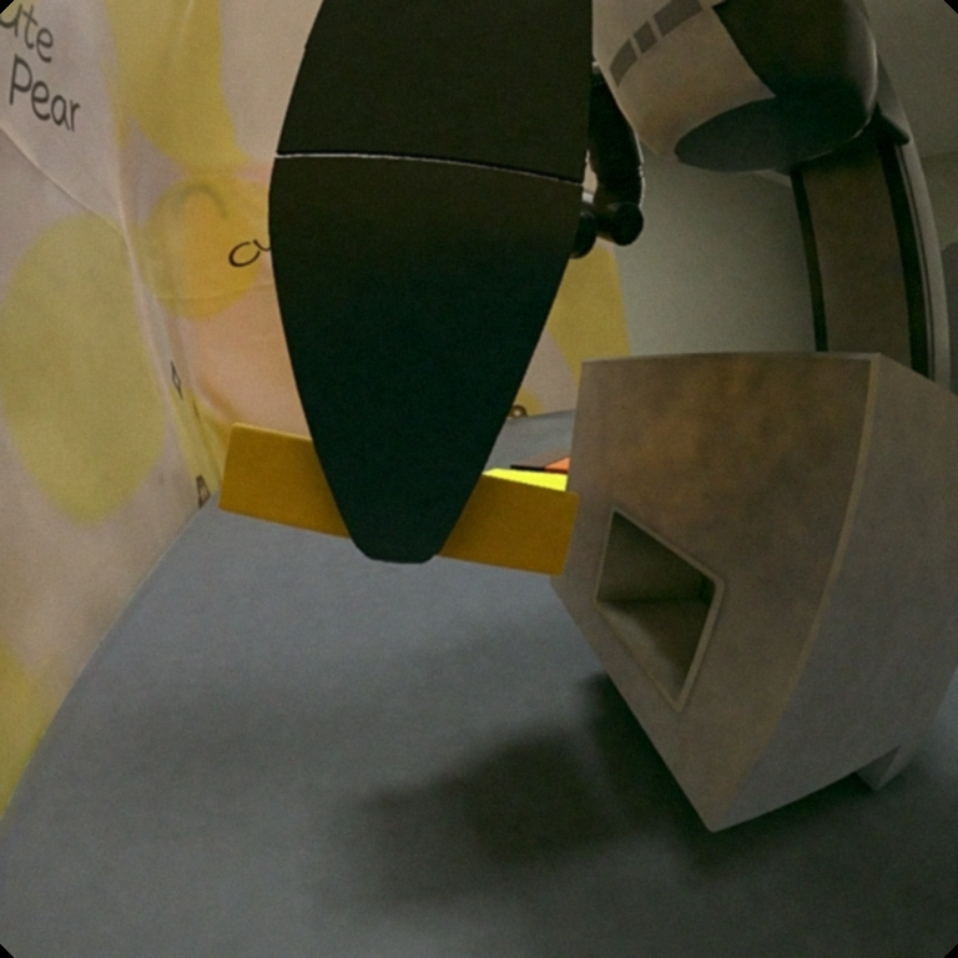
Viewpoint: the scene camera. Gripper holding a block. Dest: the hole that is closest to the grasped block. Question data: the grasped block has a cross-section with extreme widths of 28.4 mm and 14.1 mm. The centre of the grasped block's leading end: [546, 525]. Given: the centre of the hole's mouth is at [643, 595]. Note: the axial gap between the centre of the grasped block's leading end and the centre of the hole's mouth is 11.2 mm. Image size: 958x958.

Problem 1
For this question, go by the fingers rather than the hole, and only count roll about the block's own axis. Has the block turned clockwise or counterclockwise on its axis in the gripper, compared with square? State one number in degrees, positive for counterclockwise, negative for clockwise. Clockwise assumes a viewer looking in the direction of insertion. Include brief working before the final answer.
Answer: Across its leading end, its midline runs from [539, 560] to [554, 489]
Square in the fingers, that would run from [536, 557] to [557, 490]
So it's rolled about 14° counterclockwise
=> 14
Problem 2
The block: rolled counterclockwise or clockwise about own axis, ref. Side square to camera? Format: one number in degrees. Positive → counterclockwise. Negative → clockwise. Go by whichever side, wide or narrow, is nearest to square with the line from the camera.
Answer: -4
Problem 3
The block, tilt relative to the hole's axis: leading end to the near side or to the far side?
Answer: far side
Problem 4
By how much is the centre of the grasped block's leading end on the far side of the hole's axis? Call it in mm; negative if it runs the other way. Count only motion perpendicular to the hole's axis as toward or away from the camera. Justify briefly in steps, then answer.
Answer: Leading end at [546, 525], hole at [643, 595]
Gap along the axis ≈ 11.2 mm
Pushed straight in, it lands at [599, 527]
Its miss has a component of 45.9 px to the far side
Scale that way ≈ 2.48 px/mm
Offset = 45.9 / 2.48 = 18.5 mm
=> 18.5
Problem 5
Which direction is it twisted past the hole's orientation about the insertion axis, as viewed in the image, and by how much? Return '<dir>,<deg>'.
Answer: counterclockwise,11
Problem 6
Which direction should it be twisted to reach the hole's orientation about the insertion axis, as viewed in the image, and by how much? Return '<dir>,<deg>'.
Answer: clockwise,11
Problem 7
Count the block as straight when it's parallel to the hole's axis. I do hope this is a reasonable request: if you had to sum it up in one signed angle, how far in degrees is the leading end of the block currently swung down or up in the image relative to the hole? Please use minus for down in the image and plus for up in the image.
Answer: -7°
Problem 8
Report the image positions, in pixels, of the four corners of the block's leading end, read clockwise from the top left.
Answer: [534, 485], [582, 494], [563, 578], [521, 547]
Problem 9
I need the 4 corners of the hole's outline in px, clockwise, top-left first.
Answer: [613, 509], [717, 583], [676, 704], [595, 601]
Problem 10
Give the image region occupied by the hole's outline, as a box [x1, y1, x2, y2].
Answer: [595, 509, 717, 704]
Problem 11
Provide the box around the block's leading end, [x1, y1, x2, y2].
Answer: [521, 485, 582, 578]
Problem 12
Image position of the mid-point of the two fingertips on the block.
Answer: [402, 525]
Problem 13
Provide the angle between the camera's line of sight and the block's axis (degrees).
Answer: 71 deg
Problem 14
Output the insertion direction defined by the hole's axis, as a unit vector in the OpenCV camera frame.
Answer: [0.98, 0.08, 0.16]
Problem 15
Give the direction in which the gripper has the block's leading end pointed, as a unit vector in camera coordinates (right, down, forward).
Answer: [0.97, 0.20, 0.16]
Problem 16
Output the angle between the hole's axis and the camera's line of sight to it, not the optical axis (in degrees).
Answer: 60 deg
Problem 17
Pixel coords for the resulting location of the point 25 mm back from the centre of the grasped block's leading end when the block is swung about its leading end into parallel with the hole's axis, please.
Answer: [416, 517]
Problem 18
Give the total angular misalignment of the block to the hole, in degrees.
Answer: 7 deg
